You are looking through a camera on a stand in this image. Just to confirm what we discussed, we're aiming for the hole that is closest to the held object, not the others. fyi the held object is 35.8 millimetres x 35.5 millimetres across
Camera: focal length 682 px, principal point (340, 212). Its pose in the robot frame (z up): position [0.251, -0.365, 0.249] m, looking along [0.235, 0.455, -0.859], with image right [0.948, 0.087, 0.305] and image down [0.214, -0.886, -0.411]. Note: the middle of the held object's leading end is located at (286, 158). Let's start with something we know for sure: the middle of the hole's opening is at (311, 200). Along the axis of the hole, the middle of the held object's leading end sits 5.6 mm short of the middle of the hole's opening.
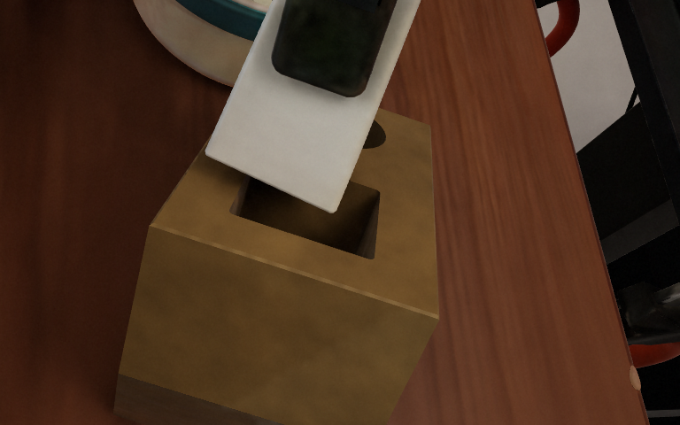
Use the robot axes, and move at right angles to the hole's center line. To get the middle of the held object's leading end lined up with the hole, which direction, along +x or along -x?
+x
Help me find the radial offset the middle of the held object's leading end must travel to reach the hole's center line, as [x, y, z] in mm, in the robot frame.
[8.3, -7.9, 4.9]
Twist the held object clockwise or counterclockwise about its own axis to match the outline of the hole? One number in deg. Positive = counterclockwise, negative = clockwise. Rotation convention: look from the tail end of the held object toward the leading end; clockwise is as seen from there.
6
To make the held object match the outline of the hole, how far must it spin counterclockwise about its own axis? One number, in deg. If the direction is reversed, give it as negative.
6
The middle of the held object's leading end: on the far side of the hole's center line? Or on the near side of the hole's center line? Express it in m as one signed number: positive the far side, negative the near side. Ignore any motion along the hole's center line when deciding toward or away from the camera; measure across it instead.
0.008
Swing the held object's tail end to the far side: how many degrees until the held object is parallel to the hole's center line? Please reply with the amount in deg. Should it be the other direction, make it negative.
0
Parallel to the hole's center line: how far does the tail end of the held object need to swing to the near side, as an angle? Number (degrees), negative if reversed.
0
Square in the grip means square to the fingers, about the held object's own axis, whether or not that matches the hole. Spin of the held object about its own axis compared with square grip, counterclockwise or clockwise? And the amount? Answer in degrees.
Clockwise, 5 deg
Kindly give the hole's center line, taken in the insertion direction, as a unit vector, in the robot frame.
[0.00, -0.53, -0.85]
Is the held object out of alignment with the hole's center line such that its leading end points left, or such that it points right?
Left
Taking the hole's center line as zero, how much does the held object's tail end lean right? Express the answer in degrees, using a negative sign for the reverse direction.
4
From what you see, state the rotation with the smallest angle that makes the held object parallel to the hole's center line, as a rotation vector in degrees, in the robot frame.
[-1, -4, 2]
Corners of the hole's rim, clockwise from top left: (258, 150), (381, 191), (374, 260), (227, 212)
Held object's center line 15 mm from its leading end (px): (305, 110)
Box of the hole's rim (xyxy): [227, 150, 381, 260]
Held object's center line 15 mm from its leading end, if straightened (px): (301, 109)
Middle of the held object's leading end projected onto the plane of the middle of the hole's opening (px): (280, 176)
